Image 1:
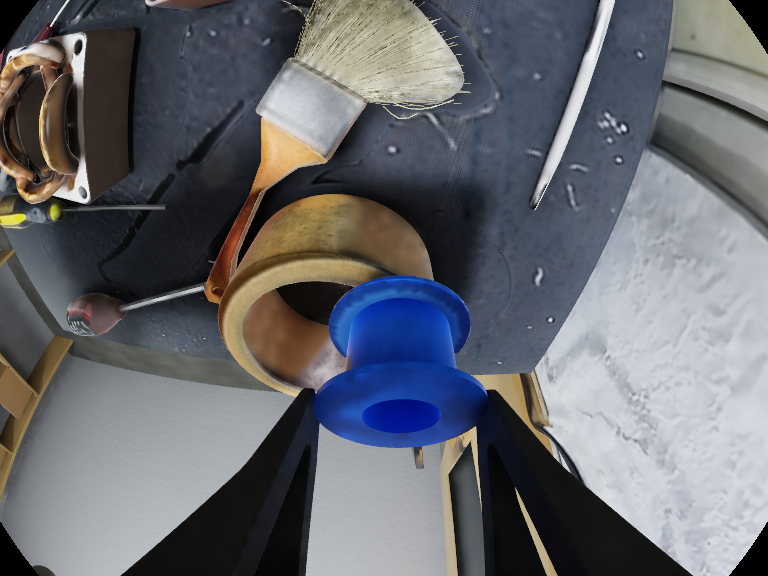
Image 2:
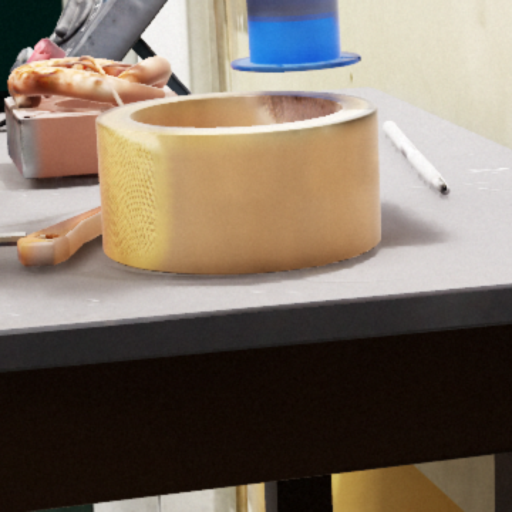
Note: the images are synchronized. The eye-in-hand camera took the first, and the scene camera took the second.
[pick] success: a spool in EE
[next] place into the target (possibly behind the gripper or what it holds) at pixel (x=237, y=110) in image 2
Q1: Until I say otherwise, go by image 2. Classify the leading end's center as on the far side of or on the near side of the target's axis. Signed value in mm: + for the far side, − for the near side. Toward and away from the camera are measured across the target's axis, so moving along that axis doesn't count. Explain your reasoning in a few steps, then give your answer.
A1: Image 2: leading end at (295, 64), target at (237, 110)
Image 1: leading end at (399, 330), target at (327, 350)
Let g be the gap along the axis, d the offset away from image 2's camera, and s the offset to the right in image 2
s ≈ 22.7 mm
In image 2 it looks 16.8 mm out along the axis: 0.99 g + 0.14 d = 16.8
In image 1 it looks -10.6 mm out along the axis: 0.8 g - 0.6 d + 0.03 s = -10.6
Solving: g = 12.0 mm, d = 34.9 mm
Answer: 34.9
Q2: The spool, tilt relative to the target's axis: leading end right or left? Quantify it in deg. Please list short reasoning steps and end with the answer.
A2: Leading end at (295, 64)
20 mm back along its center line: (293, 11)
If it were straight, that would be at (294, 11)
The difference has a component of 0.8 px left
At about 2.62 px/mm, that's 0.8 / 2.62 = 0.3 mm
Its rear end leans asin(0.3 / 20) = 1° that way, so its leading end points right
Answer: Right, 1°
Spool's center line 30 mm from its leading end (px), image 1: (401, 405)
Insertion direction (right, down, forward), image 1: [0.00, -0.65, 0.76]
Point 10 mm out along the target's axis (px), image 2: (236, 83)
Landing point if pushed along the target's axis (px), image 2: (296, 95)
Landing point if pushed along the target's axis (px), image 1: (398, 307)
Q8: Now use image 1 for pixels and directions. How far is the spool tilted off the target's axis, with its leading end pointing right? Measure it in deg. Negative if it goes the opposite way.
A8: 1
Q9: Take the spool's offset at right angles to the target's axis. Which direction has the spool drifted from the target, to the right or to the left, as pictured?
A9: It has drifted to the right.
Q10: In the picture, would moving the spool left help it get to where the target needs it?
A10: Yes
